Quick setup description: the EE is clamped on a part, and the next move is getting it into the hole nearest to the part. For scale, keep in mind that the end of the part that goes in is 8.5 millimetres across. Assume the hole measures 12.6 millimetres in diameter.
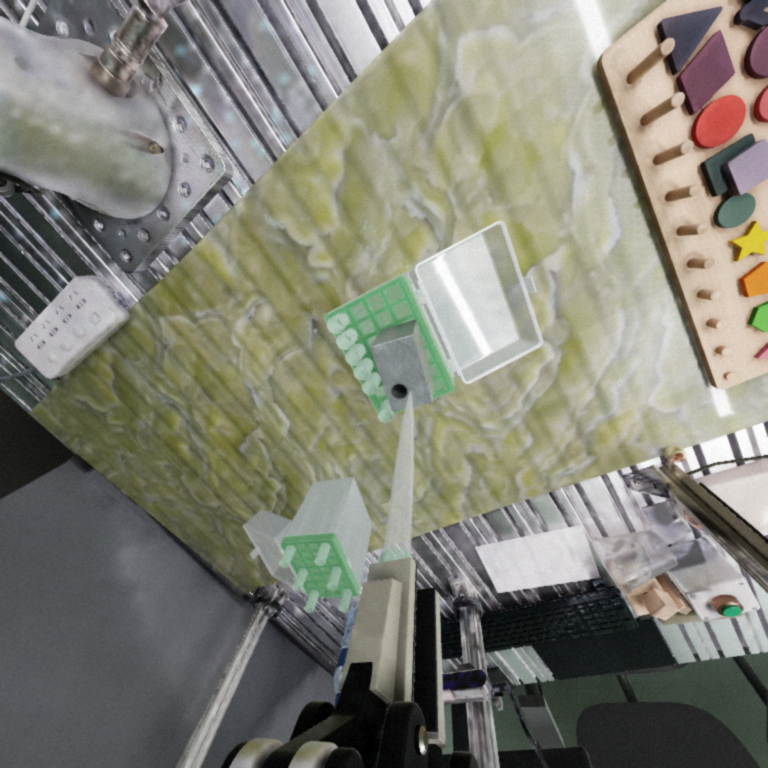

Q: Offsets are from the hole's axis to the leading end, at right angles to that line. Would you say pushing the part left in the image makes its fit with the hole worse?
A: No
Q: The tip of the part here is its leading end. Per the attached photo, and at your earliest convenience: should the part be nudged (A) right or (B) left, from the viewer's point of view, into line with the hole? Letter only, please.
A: B
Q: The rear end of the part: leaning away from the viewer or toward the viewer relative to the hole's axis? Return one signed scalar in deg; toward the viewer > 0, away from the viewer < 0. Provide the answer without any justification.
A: -6
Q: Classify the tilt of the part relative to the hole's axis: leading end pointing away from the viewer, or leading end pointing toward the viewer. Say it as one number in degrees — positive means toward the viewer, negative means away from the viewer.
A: 6
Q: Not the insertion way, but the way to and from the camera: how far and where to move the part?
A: 6 mm farther from the camera
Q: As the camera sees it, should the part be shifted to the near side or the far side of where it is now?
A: the far side
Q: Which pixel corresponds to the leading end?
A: x=410, y=392
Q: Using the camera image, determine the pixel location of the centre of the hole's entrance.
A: x=399, y=391
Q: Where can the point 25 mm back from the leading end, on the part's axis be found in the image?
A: x=409, y=411
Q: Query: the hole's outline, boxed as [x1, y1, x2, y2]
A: [391, 384, 407, 398]
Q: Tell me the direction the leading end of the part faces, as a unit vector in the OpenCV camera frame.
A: [0.12, -0.50, 0.86]
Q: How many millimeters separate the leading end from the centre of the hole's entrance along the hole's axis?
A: 10 mm
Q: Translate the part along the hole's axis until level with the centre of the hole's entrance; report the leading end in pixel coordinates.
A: x=411, y=387
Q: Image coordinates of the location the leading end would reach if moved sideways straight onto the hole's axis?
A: x=398, y=396
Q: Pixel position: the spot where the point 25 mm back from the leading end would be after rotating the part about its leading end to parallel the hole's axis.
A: x=408, y=407
